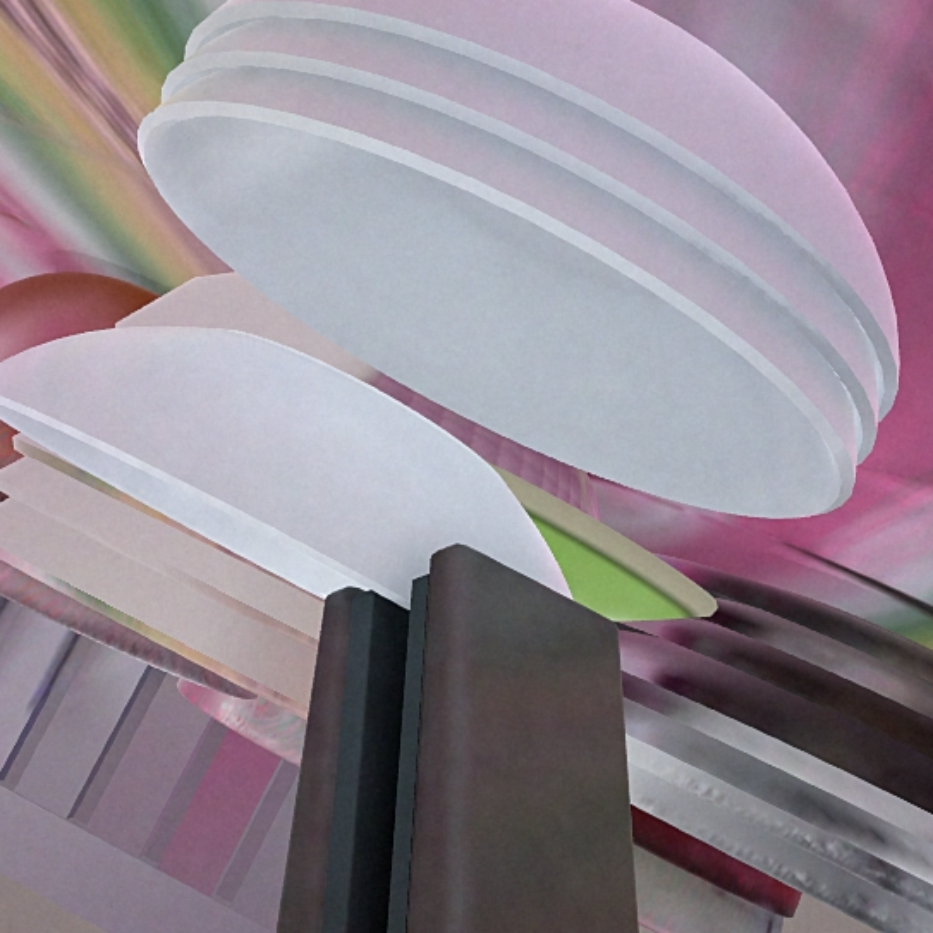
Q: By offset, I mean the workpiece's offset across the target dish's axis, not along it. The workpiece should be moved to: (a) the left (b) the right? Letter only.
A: b

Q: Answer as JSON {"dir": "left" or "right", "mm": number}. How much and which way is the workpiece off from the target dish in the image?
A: {"dir": "left", "mm": 8.4}

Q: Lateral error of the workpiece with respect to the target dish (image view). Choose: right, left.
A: Left

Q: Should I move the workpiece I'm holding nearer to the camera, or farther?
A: I should move it nearer.

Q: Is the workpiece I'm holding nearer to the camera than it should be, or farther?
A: It's farther than it should be.
